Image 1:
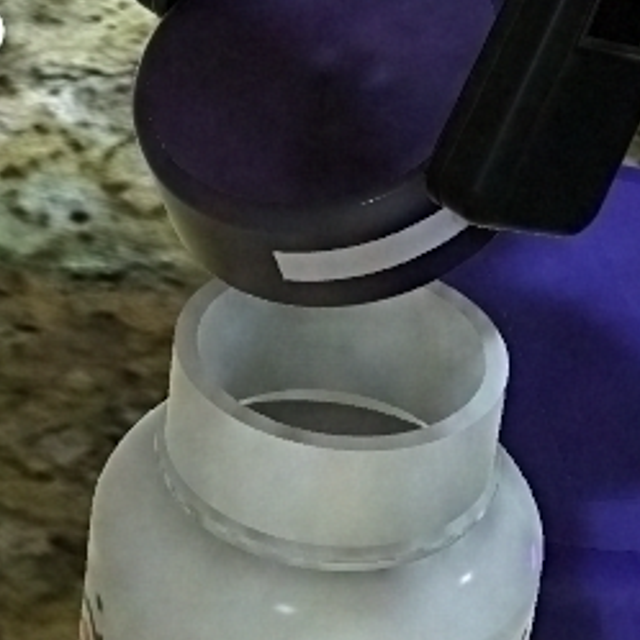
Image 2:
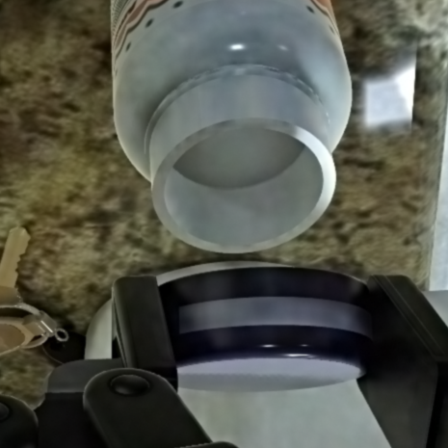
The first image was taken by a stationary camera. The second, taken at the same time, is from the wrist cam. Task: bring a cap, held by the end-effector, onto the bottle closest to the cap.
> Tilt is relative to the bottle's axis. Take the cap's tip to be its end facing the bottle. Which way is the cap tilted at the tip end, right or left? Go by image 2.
Right

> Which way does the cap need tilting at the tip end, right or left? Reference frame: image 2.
Left

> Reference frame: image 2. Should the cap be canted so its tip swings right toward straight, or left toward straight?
Left

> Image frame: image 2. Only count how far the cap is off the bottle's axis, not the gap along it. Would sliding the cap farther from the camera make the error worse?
Yes

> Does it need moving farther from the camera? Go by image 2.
No.

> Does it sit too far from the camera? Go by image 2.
Yes.

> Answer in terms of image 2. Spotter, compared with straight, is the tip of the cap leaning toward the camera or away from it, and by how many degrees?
Toward the camera, 26°
